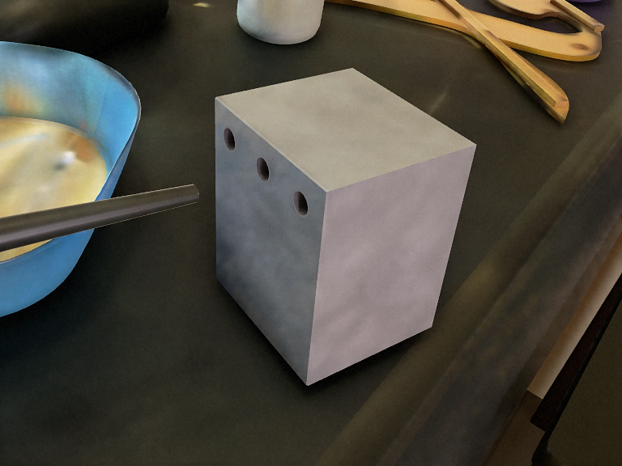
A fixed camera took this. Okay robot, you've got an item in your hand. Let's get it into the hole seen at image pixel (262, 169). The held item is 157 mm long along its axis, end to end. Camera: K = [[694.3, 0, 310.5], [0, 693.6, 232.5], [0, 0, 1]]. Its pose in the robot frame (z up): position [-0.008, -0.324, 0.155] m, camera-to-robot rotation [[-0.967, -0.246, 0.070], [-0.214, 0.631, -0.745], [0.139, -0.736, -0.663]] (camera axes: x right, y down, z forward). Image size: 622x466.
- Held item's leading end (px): [198, 192]
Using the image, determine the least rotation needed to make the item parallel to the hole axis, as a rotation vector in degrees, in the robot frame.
[-4, 3, 0]
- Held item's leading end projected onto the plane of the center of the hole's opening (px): [278, 169]
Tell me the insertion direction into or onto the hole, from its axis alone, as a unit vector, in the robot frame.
[-0.69, -0.72, 0.00]
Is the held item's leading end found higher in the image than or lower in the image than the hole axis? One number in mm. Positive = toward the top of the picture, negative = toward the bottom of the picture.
-1.1
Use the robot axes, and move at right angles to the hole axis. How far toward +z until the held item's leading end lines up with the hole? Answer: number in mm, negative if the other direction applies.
-4.4
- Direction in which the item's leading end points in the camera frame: [0.81, -0.22, 0.55]
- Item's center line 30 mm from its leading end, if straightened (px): [59, 232]
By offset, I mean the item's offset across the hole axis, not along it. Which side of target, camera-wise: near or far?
Near.
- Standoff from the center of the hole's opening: 20.4 mm
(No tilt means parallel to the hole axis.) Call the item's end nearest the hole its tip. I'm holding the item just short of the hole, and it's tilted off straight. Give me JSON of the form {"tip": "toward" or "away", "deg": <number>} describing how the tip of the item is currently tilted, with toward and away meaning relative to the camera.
{"tip": "away", "deg": 3}
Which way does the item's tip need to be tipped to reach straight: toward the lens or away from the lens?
Toward the lens, by 3°.
